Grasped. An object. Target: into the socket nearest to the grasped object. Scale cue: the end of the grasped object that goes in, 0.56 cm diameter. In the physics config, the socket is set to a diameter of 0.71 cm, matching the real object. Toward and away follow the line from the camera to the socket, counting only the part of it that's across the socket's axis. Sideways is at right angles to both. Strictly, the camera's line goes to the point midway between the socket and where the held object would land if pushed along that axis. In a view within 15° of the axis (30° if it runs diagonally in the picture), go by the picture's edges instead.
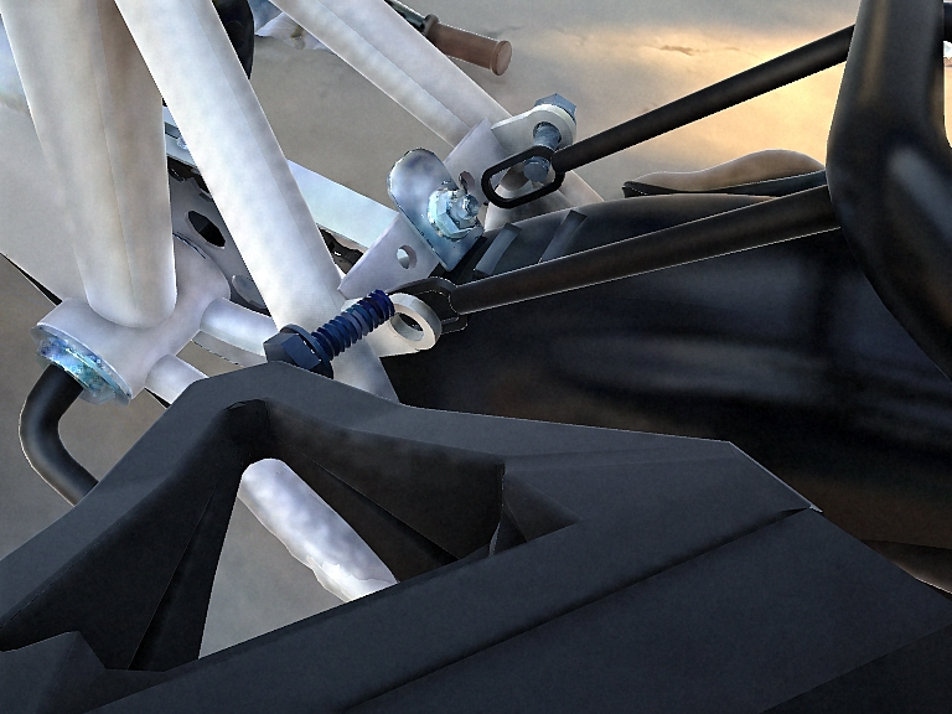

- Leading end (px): (383, 303)
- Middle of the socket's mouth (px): (406, 327)
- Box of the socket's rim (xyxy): [389, 312, 423, 341]
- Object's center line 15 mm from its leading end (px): (318, 348)
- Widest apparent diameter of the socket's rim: 39 px
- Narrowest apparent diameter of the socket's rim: 21 px
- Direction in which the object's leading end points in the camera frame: [0.63, -0.53, 0.57]
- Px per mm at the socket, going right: 5.4
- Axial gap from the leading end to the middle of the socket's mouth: 2.6 mm
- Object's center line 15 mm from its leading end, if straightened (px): (335, 364)
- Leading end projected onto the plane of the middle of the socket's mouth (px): (390, 294)
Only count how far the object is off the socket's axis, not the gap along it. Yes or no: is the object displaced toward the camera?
Yes
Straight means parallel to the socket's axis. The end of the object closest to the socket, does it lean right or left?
It leans right.
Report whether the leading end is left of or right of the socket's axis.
Left
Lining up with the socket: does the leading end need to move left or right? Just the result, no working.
Right
